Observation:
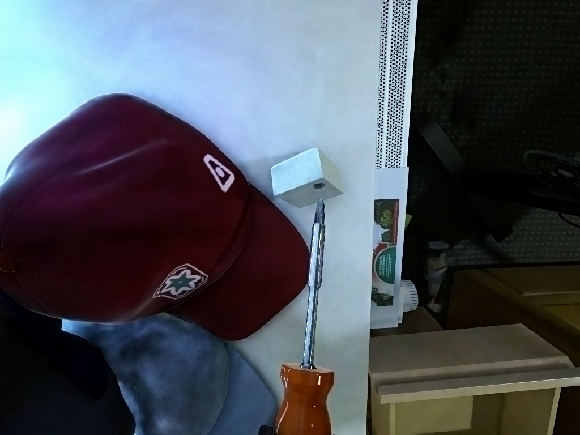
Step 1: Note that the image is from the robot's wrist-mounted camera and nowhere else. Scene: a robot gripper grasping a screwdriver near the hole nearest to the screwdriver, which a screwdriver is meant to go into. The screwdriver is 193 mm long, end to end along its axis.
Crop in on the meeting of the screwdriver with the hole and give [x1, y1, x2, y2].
[280, 160, 380, 260]
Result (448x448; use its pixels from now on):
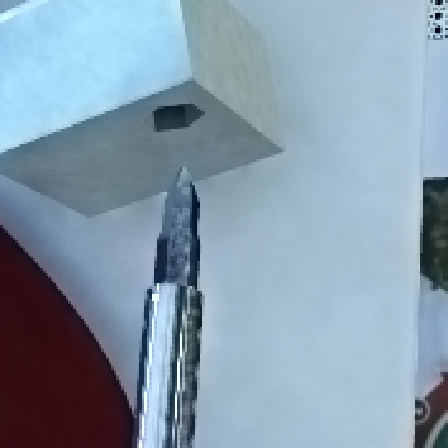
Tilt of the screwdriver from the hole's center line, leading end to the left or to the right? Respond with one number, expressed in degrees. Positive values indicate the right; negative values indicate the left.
+12
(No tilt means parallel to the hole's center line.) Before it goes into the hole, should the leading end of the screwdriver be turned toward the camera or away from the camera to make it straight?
toward
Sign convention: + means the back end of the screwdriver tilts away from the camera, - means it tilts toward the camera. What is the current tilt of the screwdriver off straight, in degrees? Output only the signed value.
-5
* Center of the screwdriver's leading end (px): (184, 168)
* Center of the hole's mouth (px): (173, 117)
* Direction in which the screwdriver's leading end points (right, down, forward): [0.11, -0.92, 0.38]
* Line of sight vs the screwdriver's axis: 63°
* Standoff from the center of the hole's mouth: 9.7 mm
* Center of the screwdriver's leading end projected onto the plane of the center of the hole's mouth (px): (175, 114)
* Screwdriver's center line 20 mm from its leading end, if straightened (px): (204, 286)
